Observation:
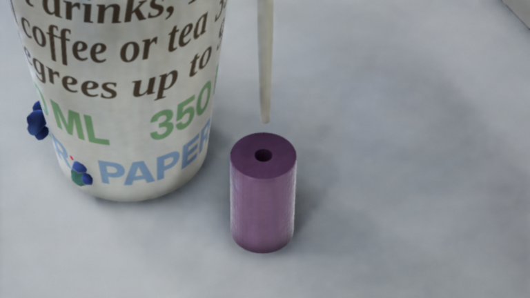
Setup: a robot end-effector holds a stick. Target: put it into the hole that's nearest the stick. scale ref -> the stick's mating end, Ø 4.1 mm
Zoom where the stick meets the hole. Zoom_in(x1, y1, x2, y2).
zoom_in(210, 70, 330, 190)
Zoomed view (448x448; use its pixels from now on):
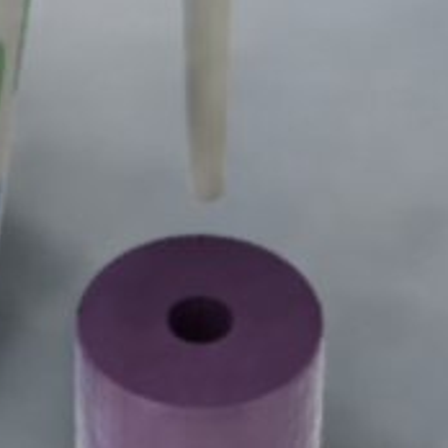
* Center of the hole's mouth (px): (200, 319)
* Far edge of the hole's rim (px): (200, 296)
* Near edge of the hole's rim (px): (199, 343)
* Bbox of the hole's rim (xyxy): [166, 296, 233, 343]
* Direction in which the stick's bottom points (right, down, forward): [0.00, 0.69, 0.72]
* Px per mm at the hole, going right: 11.1
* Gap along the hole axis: 6.3 mm
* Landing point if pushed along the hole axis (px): (205, 242)
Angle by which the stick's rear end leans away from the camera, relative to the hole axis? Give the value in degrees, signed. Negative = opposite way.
-1.2
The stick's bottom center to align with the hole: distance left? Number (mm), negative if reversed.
0.4
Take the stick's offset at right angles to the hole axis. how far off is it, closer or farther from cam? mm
farther, 10.1 mm
